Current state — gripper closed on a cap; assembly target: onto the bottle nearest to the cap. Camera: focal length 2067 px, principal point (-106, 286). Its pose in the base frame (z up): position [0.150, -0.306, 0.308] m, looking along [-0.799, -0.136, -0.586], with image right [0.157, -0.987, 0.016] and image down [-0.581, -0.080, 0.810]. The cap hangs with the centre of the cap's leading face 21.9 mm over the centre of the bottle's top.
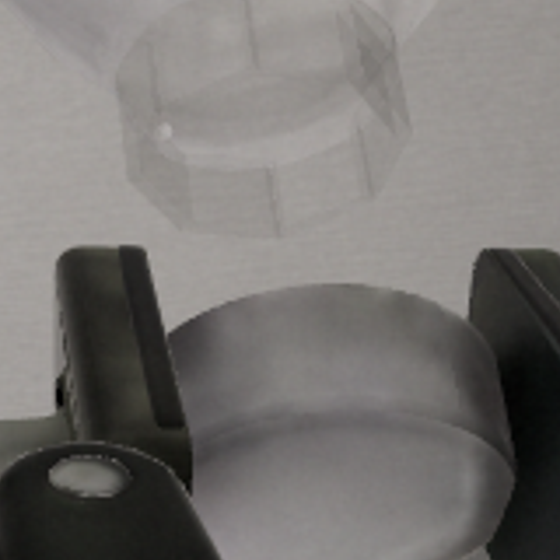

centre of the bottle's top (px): (268, 157)
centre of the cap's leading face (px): (307, 386)
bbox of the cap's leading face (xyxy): [124, 276, 496, 481]
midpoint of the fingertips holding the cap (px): (299, 355)
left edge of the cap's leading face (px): (125, 409)
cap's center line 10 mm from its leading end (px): (321, 493)
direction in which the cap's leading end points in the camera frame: [0.01, -0.80, 0.60]
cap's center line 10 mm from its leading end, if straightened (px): (324, 494)
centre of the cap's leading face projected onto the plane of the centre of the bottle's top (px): (274, 175)
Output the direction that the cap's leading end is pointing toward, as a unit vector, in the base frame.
[-0.01, -0.03, -1.00]
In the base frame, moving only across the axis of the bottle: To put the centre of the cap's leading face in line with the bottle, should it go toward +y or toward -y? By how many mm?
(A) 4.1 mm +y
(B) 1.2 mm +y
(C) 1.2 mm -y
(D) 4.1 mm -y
B
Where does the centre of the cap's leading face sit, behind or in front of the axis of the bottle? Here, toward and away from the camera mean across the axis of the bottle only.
behind
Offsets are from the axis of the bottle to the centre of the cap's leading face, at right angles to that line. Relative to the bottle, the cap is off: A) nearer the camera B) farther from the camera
B
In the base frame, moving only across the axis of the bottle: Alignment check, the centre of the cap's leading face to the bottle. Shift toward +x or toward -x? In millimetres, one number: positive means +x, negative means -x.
2.3
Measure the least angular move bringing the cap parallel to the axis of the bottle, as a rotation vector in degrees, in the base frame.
[2, 0, 0]
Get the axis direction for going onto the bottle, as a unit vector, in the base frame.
[0.00, 0.00, -1.00]
